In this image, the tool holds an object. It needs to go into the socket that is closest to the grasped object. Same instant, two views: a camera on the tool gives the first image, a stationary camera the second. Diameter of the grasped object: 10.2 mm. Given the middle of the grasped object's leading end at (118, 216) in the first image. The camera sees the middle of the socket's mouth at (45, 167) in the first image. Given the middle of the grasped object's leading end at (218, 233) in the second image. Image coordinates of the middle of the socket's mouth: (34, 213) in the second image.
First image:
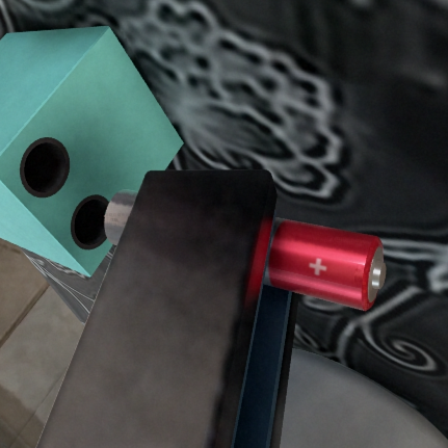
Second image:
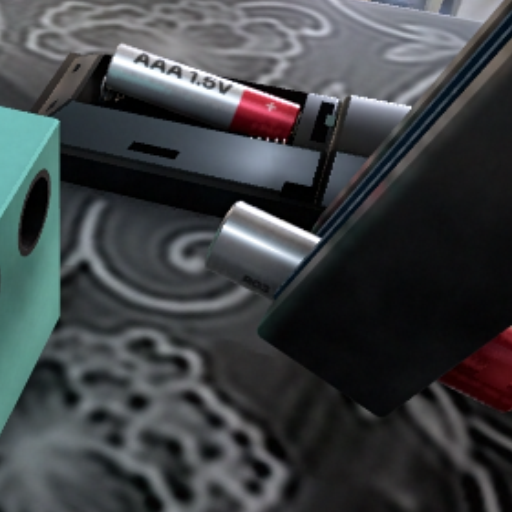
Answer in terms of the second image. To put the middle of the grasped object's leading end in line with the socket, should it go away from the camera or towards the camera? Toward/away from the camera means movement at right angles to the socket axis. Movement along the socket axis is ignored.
Away
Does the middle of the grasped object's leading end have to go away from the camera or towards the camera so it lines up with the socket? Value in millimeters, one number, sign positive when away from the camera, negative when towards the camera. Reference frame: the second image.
5
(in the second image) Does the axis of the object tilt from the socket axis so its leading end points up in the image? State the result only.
Yes
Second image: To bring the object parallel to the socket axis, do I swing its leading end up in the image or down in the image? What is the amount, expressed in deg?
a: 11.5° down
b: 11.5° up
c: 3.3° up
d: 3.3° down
a
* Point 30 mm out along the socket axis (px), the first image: (141, 190)
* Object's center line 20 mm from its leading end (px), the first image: (219, 239)
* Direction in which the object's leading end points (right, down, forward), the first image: [-0.79, -0.11, 0.61]
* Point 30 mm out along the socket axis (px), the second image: (228, 262)
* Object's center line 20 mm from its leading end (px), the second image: (354, 297)
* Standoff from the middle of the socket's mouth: 28 mm
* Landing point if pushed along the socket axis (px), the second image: (31, 187)
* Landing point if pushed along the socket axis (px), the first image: (31, 190)
